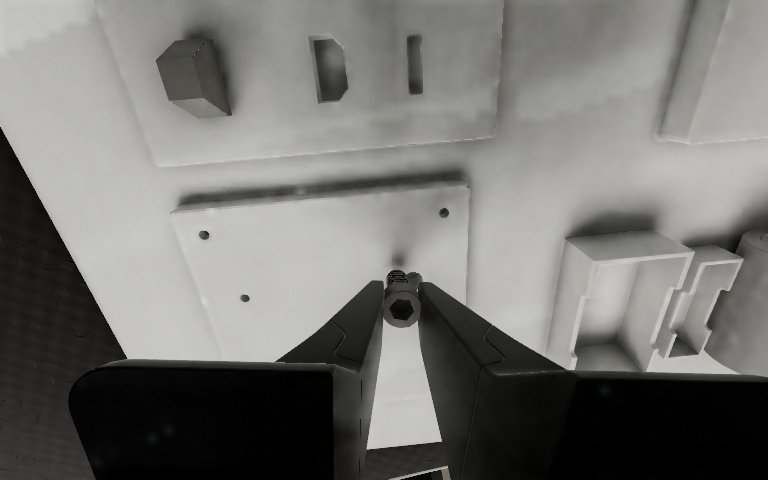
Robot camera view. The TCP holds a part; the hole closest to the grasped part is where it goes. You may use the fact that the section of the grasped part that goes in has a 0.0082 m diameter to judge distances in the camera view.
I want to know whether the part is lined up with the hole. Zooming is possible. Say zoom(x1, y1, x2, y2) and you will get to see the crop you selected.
zoom(310, 210, 450, 350)
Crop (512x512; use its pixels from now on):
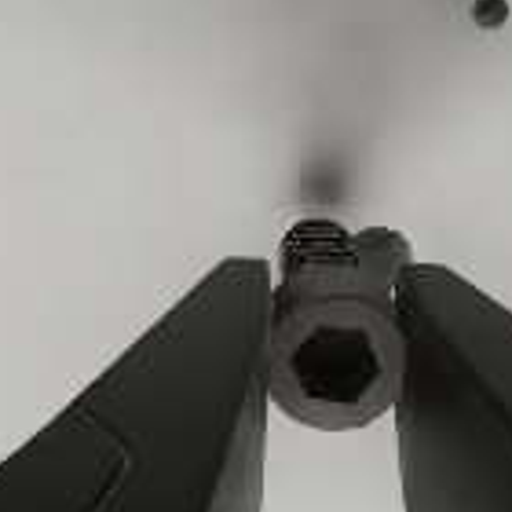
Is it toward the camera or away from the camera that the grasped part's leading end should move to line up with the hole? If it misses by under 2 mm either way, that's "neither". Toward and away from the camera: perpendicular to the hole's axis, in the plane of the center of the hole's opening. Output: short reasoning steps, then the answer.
Leading end at (316, 252), hole at (375, 262)
Gap along the axis ≈ 5.5 mm
Pushed straight in, it lands at (311, 226)
Its miss has a component of 47.9 px toward the camera
Scale that way ≈ 7.56 px/mm
Offset = 47.9 / 7.56 = 6.3 mm
Answer: Away
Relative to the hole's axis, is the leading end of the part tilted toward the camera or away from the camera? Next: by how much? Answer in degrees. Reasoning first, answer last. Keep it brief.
Leading end at (316, 252)
20 mm back along its center line: (329, 325)
If it were straight, that would be at (336, 367)
The difference has a component of 39.1 px toward the camera
At about 8.88 px/mm, that's 39.1 / 8.88 = 4.4 mm
Its back end leans asin(4.4 / 20) = 13° that way, so its leading end points away from the camera
Answer: 13 degrees away
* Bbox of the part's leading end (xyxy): [278, 216, 354, 288]
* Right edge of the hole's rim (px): (413, 254)
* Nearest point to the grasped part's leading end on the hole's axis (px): (381, 289)
